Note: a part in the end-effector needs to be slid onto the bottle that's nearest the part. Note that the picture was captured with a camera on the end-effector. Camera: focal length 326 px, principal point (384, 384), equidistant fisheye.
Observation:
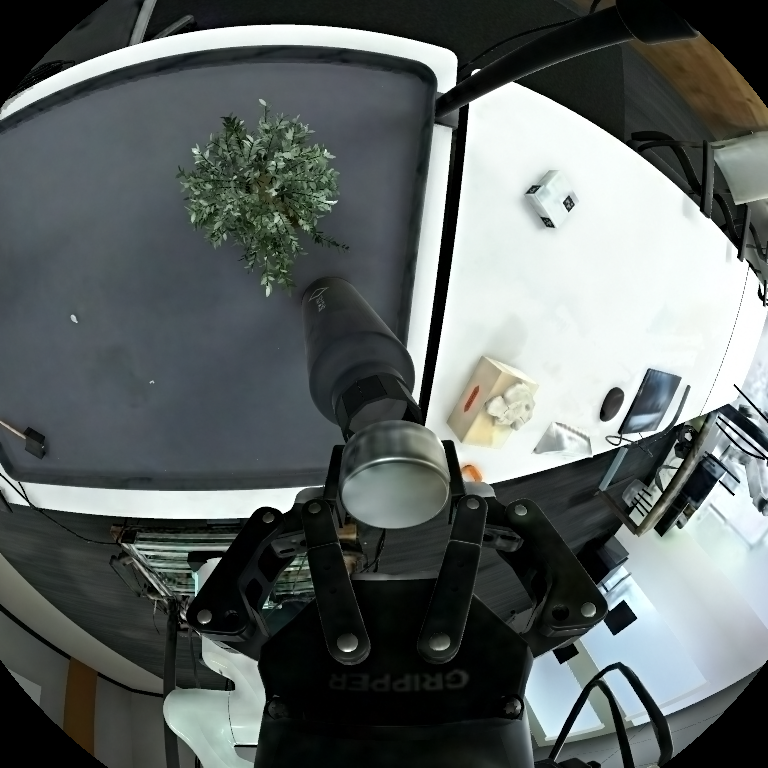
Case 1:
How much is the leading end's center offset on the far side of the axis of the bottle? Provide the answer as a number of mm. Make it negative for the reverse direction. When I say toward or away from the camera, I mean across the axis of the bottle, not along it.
3.2
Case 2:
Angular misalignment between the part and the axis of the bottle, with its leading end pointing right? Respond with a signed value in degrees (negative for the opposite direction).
14
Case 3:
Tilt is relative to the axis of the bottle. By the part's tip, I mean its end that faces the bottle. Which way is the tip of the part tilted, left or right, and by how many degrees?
Right, 14 degrees
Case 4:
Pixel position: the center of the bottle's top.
(384, 431)
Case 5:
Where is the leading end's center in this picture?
(393, 460)
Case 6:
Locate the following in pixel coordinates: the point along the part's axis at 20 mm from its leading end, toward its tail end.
(395, 492)
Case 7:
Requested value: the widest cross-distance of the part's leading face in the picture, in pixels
103 px
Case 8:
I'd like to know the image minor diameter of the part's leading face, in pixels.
74 px
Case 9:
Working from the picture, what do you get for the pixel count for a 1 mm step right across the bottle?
1.9
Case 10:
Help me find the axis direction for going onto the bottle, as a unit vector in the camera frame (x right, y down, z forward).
[-0.26, -0.47, 0.84]
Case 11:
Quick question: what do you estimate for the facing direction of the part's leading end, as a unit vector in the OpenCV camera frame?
[-0.01, -0.51, 0.86]
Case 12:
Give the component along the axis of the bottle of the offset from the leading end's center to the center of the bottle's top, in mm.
19.6 mm
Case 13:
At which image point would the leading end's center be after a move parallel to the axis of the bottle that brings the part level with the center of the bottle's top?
(383, 436)
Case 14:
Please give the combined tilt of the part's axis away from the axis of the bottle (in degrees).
15°
